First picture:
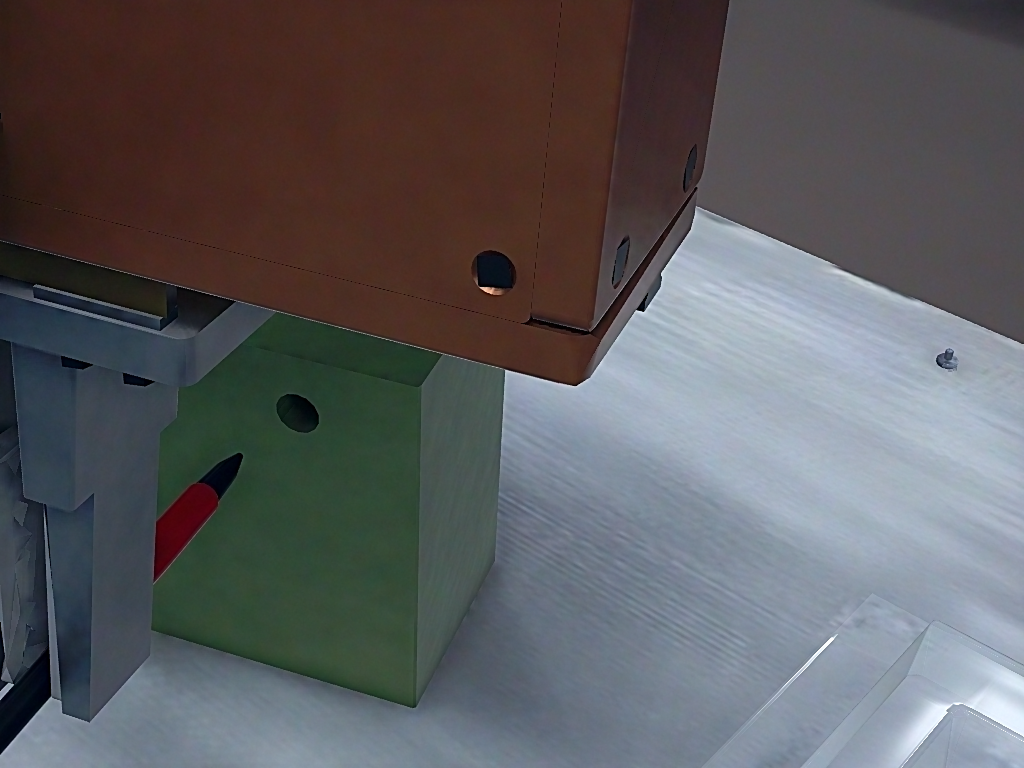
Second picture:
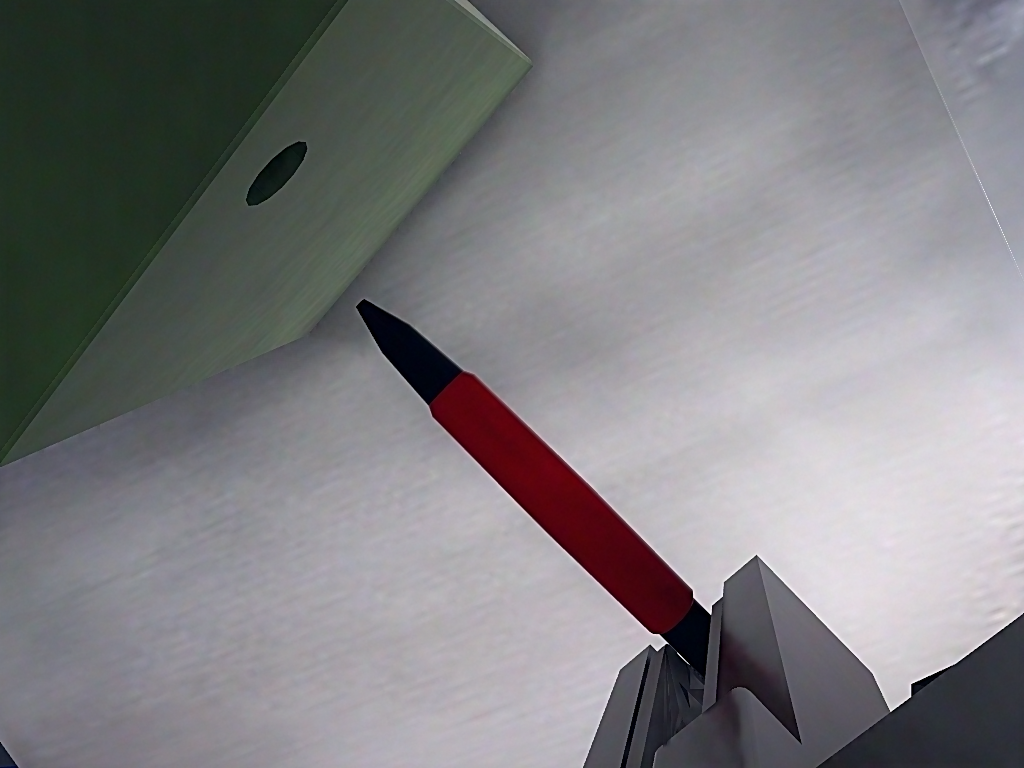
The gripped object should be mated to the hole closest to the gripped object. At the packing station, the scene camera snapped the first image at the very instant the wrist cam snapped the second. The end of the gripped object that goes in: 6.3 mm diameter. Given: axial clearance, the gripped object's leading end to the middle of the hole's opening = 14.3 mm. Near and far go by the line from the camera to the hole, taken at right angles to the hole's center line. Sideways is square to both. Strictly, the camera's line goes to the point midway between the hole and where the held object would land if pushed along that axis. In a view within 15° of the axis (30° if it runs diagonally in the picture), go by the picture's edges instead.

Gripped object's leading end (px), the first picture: (240, 455)
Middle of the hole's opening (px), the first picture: (297, 413)
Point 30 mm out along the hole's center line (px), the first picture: (217, 516)
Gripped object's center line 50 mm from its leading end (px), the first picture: (74, 642)
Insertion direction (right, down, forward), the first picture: [0.33, -0.54, 0.77]
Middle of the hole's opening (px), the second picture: (277, 174)
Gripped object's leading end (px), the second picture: (360, 303)
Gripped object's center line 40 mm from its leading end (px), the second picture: (646, 587)
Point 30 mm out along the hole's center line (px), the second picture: (502, 383)
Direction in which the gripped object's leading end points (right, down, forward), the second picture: [-0.71, -0.70, 0.00]
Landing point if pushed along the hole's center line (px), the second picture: (254, 204)
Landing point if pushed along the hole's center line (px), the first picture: (277, 409)
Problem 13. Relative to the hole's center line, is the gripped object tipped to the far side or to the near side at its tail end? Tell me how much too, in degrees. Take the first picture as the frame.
Near side, 1°
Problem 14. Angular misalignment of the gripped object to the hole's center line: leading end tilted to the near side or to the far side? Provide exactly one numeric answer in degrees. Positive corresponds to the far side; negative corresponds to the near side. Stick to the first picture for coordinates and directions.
+1
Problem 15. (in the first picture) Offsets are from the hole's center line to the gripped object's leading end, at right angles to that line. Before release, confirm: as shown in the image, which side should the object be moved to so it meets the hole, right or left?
Right
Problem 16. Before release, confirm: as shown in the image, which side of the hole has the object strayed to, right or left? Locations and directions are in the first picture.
Left
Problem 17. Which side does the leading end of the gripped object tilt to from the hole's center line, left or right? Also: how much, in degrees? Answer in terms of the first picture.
Right, 2°
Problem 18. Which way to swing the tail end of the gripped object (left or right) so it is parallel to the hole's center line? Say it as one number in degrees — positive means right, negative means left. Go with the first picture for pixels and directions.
+2
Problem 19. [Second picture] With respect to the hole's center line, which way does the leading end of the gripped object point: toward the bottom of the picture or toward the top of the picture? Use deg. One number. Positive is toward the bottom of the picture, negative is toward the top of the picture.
-2
